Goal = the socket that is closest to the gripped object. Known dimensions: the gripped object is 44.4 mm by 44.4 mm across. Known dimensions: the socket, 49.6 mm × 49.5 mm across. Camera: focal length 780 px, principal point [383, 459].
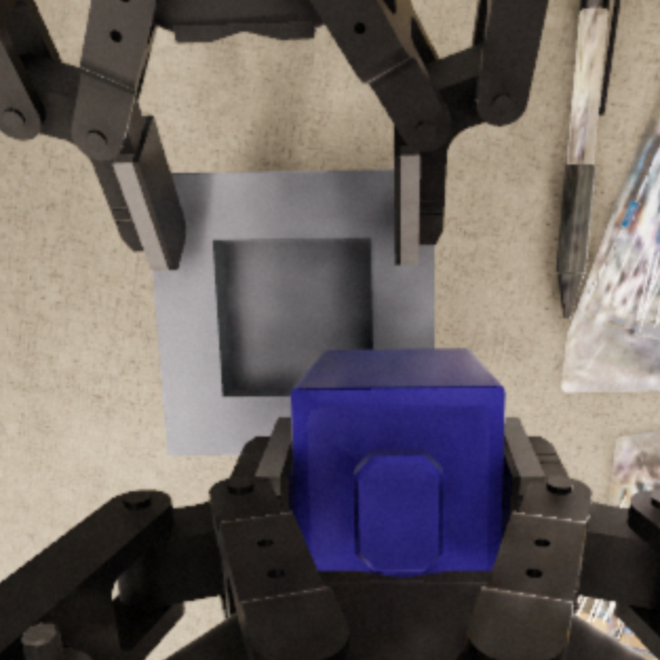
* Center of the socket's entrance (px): [294, 319]
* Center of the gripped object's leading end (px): [397, 421]
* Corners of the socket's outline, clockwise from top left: [211, 238], [371, 236], [374, 396], [222, 397]
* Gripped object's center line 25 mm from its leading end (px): [397, 438]
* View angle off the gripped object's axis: 11°
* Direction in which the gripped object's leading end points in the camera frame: [0.01, -0.24, 0.97]

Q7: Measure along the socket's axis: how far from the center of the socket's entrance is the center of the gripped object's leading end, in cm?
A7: Can't tell exactly from nearly end-on: probably 0 to 2.1 cm. A look from the side would help.
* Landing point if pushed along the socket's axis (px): [397, 413]
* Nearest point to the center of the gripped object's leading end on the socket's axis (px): [288, 322]
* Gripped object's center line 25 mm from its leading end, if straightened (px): [396, 439]

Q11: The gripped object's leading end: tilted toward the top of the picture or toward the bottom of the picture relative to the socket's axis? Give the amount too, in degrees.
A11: 0°

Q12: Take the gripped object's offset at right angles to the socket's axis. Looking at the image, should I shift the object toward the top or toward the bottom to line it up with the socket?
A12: Shift it toward the top of the image.

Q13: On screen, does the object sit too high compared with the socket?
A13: No
